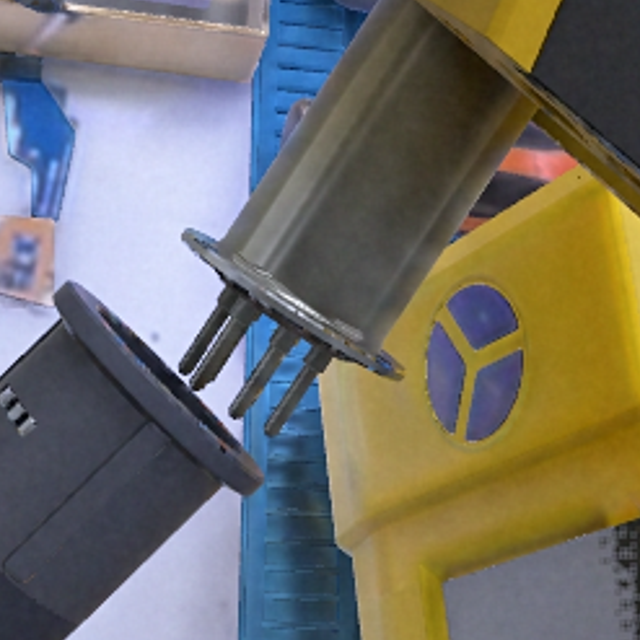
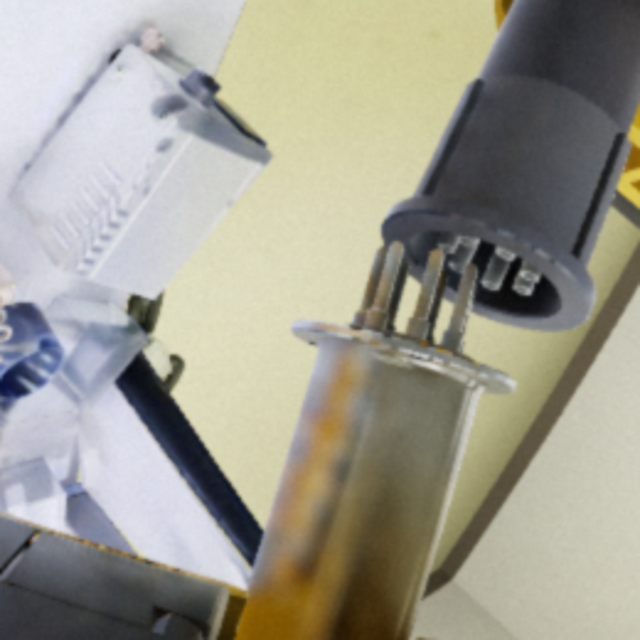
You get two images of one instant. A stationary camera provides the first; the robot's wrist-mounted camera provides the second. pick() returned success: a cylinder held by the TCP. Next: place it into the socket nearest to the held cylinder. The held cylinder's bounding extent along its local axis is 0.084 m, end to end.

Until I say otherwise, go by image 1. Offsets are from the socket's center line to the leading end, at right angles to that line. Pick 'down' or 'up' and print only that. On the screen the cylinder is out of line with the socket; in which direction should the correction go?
up

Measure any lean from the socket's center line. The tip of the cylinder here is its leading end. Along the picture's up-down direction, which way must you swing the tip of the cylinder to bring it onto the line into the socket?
Upward

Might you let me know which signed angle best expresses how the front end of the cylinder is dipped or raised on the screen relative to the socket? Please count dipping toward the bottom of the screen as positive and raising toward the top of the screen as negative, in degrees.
+12°

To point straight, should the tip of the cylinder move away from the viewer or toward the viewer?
toward

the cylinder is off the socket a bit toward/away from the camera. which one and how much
away, 5.0 mm

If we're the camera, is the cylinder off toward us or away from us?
away from us
